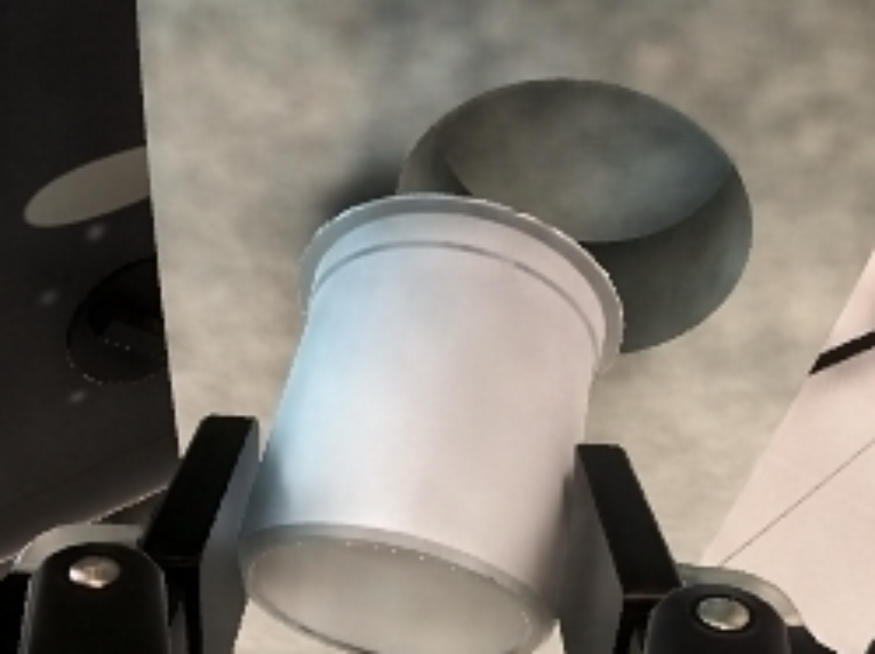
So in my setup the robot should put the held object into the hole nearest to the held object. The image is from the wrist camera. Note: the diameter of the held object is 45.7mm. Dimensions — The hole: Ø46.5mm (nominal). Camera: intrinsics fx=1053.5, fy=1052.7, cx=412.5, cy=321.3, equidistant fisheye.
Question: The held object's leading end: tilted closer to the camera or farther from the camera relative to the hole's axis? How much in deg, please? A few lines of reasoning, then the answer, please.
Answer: Leading end at (459, 308)
30 mm back along its center line: (415, 494)
If it were straight, that would be at (417, 481)
The difference has a component of 14.2 px farther from the camera
At about 4.68 px/mm, that's 14.2 / 4.68 = 3.0 mm
Its tail end leans asin(3.0 / 30) = 6° that way, so its leading end points closer to the camera
=> Closer, 6°

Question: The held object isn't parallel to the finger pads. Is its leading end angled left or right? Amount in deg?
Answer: Right, 9°

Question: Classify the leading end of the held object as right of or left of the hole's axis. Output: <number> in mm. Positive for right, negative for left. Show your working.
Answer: Leading end at (459, 308), hole at (572, 232)
Gap along the axis ≈ 1.7 mm
Pushed straight in, it lands at (461, 299)
Its miss has a component of 96.5 px left
Scale that way ≈ 7.45 px/mm
Offset = 96.5 / 7.45 = 13.0 mm
=> -13.0

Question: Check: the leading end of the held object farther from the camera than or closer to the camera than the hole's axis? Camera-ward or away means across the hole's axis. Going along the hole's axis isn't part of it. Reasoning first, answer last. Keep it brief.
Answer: Leading end at (459, 308), hole at (572, 232)
Gap along the axis ≈ 1.7 mm
Pushed straight in, it lands at (461, 299)
Its miss has a component of 87.0 px farther from the camera
Scale that way ≈ 5.48 px/mm
Offset = 87.0 / 5.48 = 15.9 mm
=> Farther
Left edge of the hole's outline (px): (395, 199)
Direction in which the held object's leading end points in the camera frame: [0.20, -0.77, 0.61]
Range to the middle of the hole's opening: 13.6 cm
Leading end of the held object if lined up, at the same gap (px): (571, 240)
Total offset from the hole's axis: 20.5 mm
